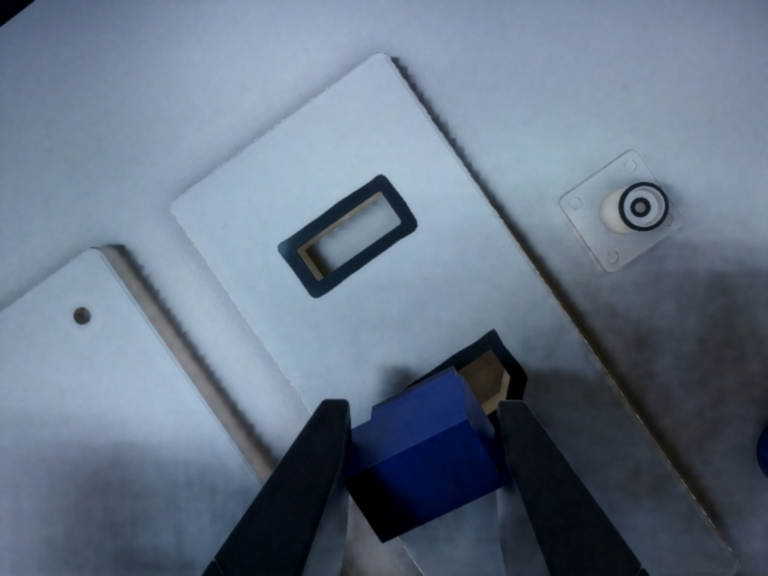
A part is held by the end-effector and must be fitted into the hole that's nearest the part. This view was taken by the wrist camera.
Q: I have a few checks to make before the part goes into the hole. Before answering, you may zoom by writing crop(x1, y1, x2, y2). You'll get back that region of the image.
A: crop(270, 266, 580, 576)
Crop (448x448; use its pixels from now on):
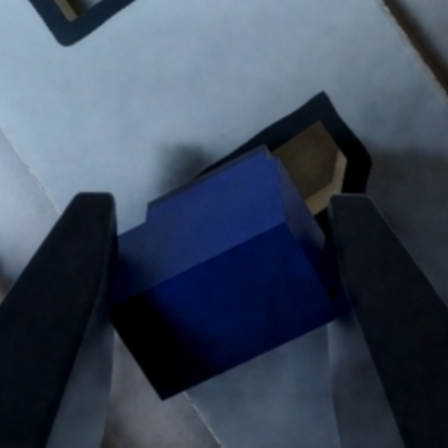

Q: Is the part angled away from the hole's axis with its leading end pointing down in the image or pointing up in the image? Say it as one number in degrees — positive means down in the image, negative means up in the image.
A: -14

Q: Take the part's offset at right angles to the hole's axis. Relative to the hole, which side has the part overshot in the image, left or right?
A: Left

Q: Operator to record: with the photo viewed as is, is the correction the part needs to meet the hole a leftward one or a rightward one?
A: Rightward

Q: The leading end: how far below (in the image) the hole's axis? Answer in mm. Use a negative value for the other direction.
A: 0

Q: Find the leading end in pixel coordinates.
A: [221, 199]

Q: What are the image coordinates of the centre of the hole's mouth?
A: [281, 191]

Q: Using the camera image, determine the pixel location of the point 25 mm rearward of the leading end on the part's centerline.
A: [221, 304]

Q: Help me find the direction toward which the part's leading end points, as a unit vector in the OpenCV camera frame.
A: [0.05, -0.28, 0.96]

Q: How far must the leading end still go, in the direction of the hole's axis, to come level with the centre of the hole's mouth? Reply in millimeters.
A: Unclear when looking along the axis: probably 1 to 16 mm. A side view would help.

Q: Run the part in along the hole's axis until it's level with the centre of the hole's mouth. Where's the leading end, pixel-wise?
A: [221, 192]

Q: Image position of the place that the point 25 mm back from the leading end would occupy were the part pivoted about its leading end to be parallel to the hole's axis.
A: [218, 249]
